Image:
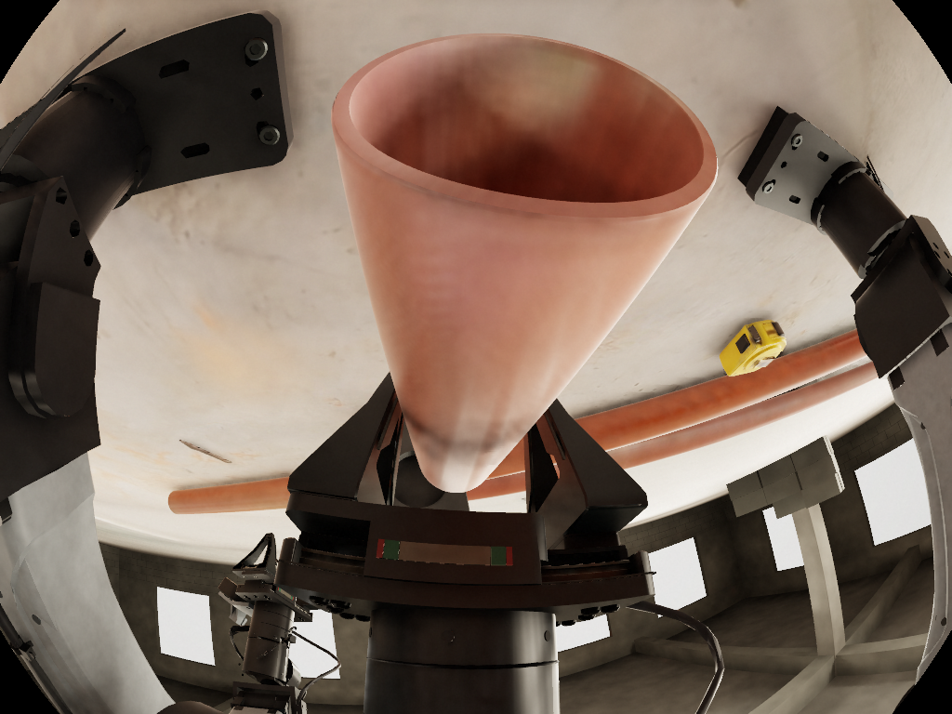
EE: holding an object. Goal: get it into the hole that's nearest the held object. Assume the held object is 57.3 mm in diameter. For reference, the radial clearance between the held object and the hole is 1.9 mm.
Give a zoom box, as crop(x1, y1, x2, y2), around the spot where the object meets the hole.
crop(270, 190, 630, 550)
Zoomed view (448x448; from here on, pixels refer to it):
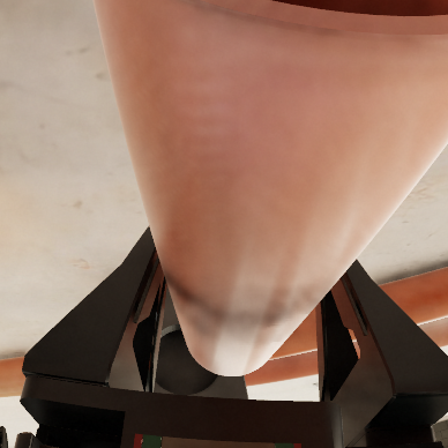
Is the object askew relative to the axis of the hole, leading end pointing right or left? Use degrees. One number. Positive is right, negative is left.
1.5
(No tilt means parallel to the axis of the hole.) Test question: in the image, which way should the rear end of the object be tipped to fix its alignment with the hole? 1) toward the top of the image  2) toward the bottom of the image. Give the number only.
1
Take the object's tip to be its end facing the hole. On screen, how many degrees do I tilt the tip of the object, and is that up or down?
7.0°, down
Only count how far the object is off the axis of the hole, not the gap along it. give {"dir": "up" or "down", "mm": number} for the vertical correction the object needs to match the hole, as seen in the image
{"dir": "up", "mm": 6.2}
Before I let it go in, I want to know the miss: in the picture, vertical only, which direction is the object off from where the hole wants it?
Down
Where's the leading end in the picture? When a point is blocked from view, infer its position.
(231, 330)
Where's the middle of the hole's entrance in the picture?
(184, 358)
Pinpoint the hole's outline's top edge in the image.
(186, 323)
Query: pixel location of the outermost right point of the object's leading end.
(278, 331)
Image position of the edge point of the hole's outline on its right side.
(221, 360)
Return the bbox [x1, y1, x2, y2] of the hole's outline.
[147, 323, 221, 394]
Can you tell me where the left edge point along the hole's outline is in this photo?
(147, 356)
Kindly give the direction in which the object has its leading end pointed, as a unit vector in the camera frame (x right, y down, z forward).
[-0.09, 0.43, 0.90]
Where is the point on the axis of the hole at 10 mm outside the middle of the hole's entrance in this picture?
(184, 355)
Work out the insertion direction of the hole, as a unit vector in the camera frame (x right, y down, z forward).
[-0.12, 0.54, 0.83]
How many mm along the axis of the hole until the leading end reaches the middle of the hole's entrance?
Can't tell exactly when looking along the axis: about 92 to 131 mm. A side view would settle it.
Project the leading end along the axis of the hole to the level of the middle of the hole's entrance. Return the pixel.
(222, 367)
